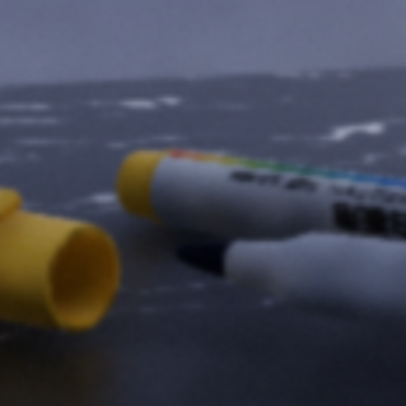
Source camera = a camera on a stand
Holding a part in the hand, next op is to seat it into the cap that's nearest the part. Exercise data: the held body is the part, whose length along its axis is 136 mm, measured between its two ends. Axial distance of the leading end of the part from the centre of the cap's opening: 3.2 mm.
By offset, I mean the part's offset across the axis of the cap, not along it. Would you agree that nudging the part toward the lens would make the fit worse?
No
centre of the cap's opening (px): (84, 279)
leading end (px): (176, 252)
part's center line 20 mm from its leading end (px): (339, 276)
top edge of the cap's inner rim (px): (92, 232)
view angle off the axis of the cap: 49°
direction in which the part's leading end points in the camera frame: [-0.87, -0.12, 0.48]
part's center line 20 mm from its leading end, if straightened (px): (338, 281)
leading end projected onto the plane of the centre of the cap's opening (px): (152, 248)
